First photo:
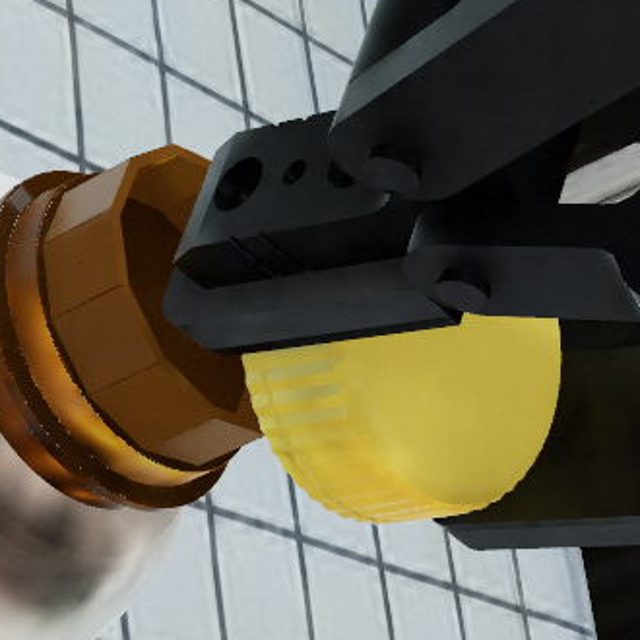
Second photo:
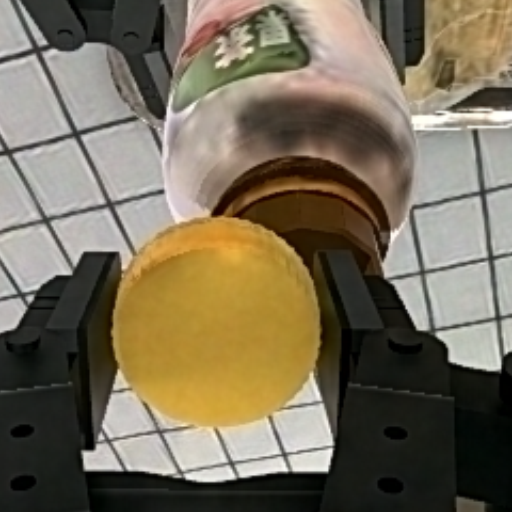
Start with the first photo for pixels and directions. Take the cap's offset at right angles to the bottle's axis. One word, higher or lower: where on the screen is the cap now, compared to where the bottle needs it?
lower
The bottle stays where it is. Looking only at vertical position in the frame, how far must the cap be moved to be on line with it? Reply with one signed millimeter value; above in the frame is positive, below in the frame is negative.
+13 mm
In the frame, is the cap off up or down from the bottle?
down
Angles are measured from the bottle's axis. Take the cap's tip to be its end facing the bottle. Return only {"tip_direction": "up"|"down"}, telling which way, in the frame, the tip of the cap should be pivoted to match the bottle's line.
{"tip_direction": "down"}
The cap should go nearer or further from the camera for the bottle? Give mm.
Nearer, 12 mm.
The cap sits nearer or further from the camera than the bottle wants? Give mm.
Further, 12 mm.
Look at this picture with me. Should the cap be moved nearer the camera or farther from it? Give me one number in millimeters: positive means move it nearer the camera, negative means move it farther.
+12 mm
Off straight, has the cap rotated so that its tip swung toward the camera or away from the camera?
Away from the camera
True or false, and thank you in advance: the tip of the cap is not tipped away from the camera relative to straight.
False
